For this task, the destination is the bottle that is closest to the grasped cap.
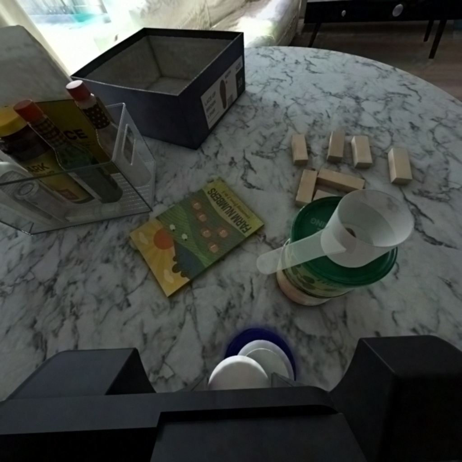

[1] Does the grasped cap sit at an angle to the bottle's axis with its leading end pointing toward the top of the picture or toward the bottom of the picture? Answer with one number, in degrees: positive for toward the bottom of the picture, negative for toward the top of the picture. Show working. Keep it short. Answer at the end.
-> Leading end at [239, 392]
10 mm back along its center line: [240, 399]
If it were straight, that would be at [238, 396]
The difference has a component of 3.1 px toward the bottom of the picture
At about 1.9 px/mm, that's 3.1 / 1.9 = 1.6 mm
Its tail end leans asin(1.6 / 10) = 9° that way, so its leading end points toward the top of the picture
Answer: -9

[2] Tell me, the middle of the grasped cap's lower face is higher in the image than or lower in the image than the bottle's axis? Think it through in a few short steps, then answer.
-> Leading end at [239, 392], bottle at [263, 378]
Gap along the axis ≈ 14.6 mm
Pushed straight on, it lands at [240, 388]
Its miss has a component of 10.0 px toward the bottom of the picture
Scale that way ≈ 1.58 px/mm
Offset = 10.0 / 1.58 = 6.3 mm
Answer: lower

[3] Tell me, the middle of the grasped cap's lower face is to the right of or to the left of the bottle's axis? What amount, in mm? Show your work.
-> Leading end at [239, 392], bottle at [263, 378]
Gap along the axis ≈ 14.6 mm
Pushed straight on, it lands at [240, 388]
Its miss has a component of 23.5 px to the left
Scale that way ≈ 1.27 px/mm
Offset = 23.5 / 1.27 = 18.5 mm
Answer: 18.5 mm left

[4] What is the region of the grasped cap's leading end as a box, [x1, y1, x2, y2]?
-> [207, 355, 271, 433]

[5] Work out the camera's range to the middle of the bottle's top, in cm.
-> 19.7 cm

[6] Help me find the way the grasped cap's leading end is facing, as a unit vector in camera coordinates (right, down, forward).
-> [-0.02, 0.33, 0.94]
